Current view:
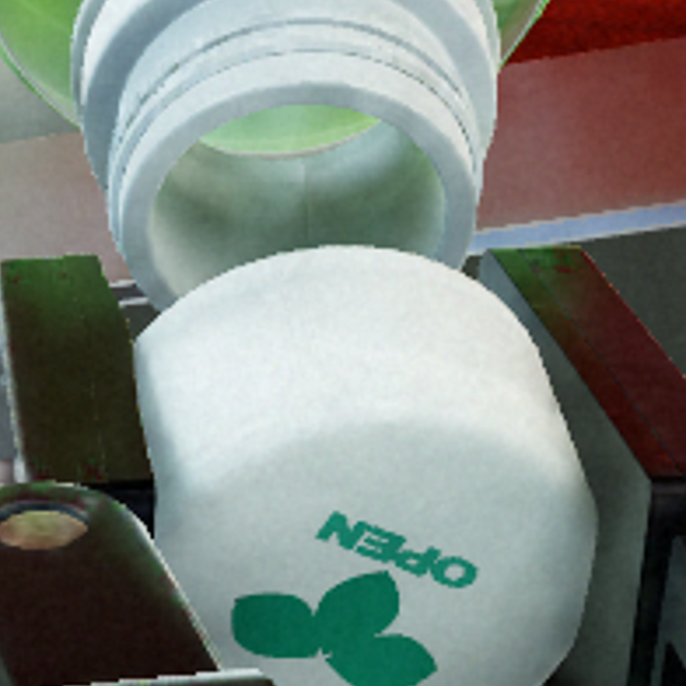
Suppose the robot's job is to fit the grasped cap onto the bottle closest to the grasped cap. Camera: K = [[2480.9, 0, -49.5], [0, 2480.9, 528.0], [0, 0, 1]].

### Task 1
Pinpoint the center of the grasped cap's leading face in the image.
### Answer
(316, 430)
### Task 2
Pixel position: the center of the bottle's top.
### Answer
(297, 227)
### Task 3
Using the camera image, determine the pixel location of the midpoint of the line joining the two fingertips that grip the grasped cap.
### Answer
(282, 385)
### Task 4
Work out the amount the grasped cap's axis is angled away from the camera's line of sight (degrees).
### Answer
38.5°
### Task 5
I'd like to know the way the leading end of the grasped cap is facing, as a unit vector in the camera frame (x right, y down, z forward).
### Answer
[-0.05, -0.63, 0.77]
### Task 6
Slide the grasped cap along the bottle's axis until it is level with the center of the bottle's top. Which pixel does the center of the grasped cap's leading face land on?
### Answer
(298, 226)
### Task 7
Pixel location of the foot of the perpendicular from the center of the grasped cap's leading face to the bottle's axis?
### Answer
(315, 431)
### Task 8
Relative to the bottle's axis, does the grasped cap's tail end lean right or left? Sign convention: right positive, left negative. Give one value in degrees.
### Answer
6.0
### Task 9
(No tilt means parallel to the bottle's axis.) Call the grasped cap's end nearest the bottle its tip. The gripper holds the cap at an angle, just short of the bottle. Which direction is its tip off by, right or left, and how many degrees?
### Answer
Left, 6.0 degrees
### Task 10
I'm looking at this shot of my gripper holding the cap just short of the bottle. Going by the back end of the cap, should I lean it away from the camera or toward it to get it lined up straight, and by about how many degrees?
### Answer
Away from the camera, 5.7°
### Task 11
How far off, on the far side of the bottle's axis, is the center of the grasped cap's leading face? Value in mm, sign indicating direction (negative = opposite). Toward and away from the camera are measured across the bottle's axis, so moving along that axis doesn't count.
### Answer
-0.1
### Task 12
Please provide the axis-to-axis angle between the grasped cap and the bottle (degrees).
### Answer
8.3°
